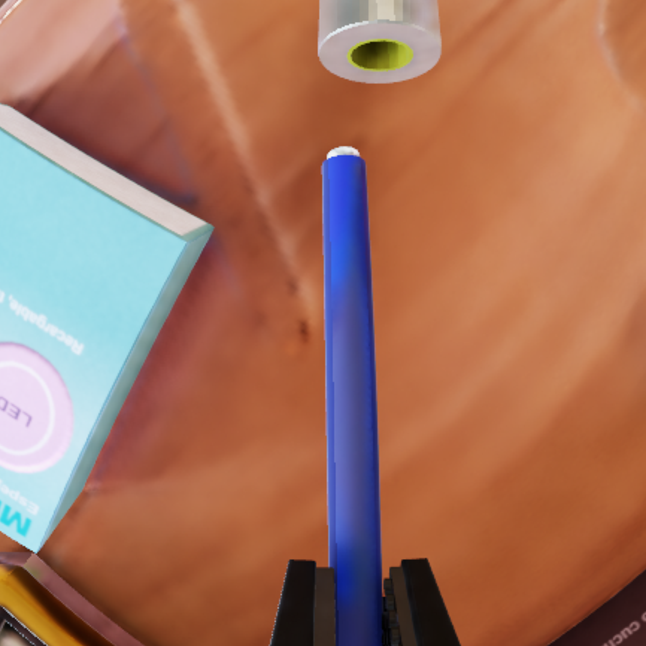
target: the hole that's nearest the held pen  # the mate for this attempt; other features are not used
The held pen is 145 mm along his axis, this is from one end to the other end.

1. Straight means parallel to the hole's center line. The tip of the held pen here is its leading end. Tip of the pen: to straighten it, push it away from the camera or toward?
Toward
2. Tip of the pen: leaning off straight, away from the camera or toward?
Away
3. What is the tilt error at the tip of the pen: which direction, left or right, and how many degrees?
Left, 2°
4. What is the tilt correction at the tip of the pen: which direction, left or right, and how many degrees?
Right, 2°
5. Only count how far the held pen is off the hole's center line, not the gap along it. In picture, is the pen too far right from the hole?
No
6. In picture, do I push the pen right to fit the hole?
Yes
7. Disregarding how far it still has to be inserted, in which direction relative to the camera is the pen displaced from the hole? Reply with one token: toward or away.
away
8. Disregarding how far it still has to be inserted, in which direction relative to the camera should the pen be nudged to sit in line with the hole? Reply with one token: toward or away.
toward
